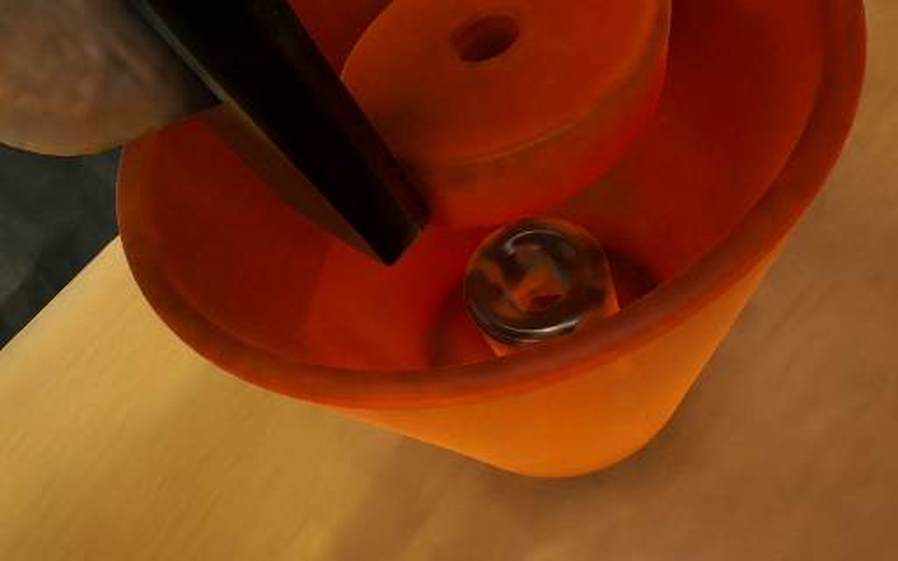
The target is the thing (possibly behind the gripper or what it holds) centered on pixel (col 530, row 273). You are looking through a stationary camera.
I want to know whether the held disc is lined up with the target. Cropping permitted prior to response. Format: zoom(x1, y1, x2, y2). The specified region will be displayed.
zoom(360, 0, 830, 470)
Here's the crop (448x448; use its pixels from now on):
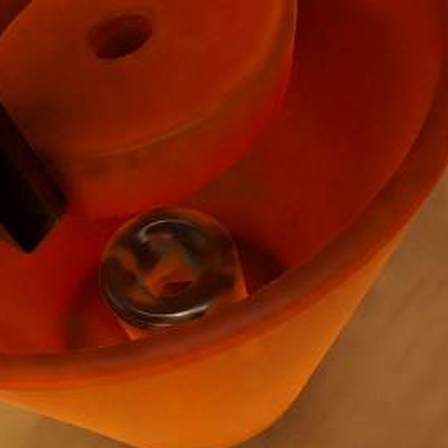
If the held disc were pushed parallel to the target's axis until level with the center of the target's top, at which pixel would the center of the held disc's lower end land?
(186, 261)
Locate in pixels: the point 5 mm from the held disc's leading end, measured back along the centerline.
(123, 67)
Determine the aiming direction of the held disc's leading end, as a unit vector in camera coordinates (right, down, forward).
[0.35, 0.49, 0.80]
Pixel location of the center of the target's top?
(163, 260)
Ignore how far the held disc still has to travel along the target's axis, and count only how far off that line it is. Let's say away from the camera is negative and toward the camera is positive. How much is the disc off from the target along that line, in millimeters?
+1.8 mm
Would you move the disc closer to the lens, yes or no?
No
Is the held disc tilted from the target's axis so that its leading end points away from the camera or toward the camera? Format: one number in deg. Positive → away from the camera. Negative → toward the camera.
-2
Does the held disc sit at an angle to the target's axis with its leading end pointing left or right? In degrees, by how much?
3 deg right
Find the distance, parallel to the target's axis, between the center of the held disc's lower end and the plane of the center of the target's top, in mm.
42.4 mm
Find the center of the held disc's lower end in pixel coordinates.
(135, 98)
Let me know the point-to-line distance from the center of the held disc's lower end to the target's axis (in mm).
4.4
